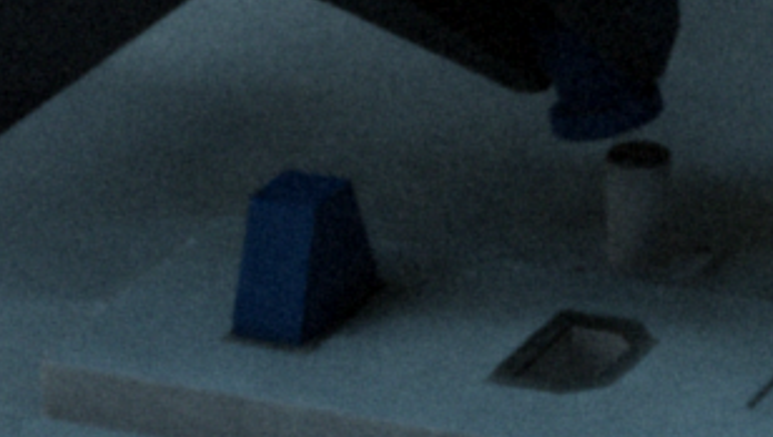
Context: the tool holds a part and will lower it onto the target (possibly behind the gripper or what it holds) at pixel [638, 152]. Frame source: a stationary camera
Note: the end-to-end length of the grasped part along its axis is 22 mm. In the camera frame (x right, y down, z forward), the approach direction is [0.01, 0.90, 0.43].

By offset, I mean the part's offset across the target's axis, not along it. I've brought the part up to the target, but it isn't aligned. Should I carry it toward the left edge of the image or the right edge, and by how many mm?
The right edge, 3.7 mm

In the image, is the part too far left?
Yes

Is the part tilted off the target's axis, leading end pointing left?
no

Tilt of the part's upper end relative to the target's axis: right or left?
left

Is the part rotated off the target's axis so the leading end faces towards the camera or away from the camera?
towards

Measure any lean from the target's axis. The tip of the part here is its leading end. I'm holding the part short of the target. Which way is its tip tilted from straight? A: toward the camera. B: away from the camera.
A
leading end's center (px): (609, 122)
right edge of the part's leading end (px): (664, 109)
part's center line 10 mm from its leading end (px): (590, 49)
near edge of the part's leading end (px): (608, 138)
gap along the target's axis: 3.7 mm
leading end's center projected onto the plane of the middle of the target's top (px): (609, 149)
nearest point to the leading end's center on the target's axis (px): (637, 126)
